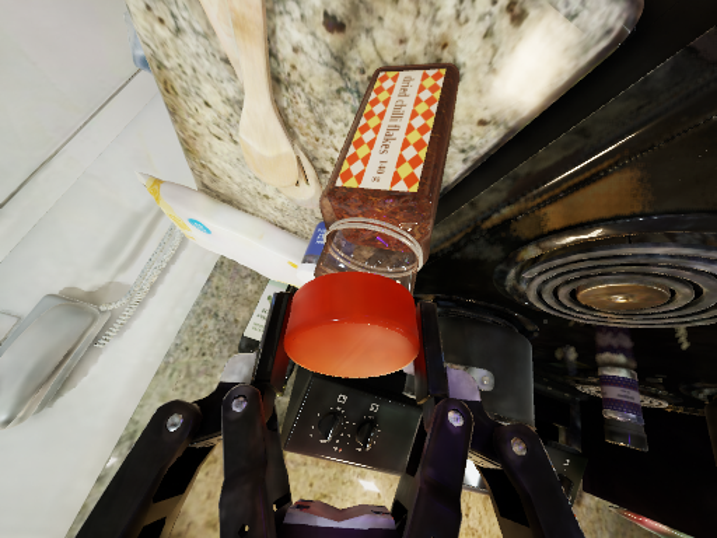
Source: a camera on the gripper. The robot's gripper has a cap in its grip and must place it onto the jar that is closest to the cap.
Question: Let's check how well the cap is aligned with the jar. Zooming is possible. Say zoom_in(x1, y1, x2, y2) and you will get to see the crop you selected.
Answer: zoom_in(280, 220, 470, 410)
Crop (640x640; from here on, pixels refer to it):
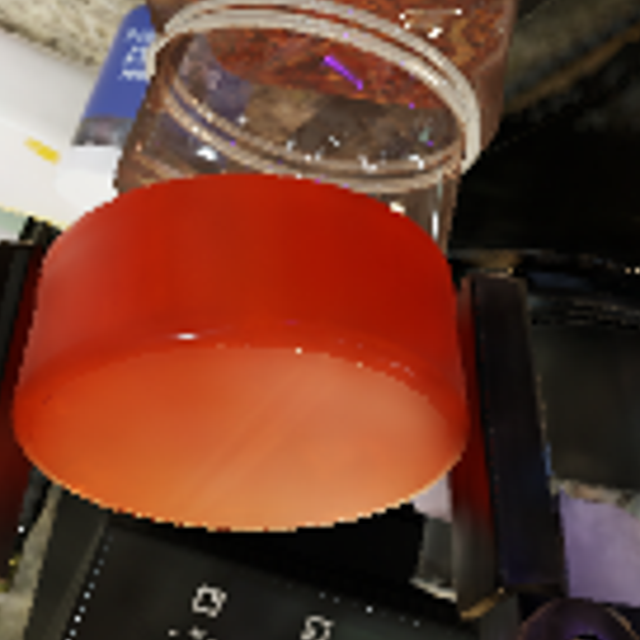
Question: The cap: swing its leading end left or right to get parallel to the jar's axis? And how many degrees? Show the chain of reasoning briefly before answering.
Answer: Leading end at (246, 301)
20 mm back along its center line: (240, 438)
If it were straight, that would be at (204, 446)
The difference has a component of 31.8 px right
At about 7.87 px/mm, that's 31.8 / 7.87 = 4.0 mm
Its back end leans asin(4.0 / 20) = 12° that way, so its leading end points left
Final answer: Right, 12 degrees
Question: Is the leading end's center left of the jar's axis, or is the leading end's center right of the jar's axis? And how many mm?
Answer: Left, 1.0 mm
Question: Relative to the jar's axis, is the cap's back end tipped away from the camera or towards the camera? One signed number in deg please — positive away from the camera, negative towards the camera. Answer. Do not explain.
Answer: -21
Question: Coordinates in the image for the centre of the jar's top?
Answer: (272, 235)
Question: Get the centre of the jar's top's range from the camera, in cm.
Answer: 12.8 cm
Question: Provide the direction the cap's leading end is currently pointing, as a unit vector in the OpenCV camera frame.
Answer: [0.03, -0.74, 0.68]
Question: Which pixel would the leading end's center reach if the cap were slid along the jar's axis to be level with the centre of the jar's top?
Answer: (269, 224)
